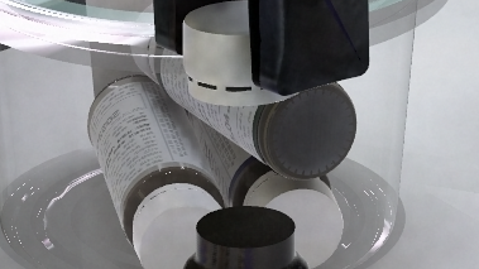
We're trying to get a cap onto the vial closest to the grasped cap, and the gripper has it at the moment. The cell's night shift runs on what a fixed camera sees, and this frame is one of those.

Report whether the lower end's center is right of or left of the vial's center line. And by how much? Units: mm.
0.0 mm

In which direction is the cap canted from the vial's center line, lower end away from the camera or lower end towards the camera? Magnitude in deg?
Towards, 4.0°

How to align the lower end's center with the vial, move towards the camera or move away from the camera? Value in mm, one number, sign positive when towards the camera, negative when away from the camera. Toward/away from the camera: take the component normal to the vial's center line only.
-0.4

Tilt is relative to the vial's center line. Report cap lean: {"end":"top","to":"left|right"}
{"end":"top","to":"left"}

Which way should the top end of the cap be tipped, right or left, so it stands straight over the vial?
It should be tipped right.
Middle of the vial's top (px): (245, 226)
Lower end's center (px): (245, 88)
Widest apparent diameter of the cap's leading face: 114 px
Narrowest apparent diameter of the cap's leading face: 36 px
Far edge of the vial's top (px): (245, 205)
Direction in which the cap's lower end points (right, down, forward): [0.03, 0.95, 0.32]
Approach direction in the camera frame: [-0.01, 0.92, 0.39]
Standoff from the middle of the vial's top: 27.5 mm
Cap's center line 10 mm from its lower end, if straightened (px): (245, 36)
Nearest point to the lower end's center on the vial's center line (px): (245, 87)
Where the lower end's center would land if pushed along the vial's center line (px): (245, 227)
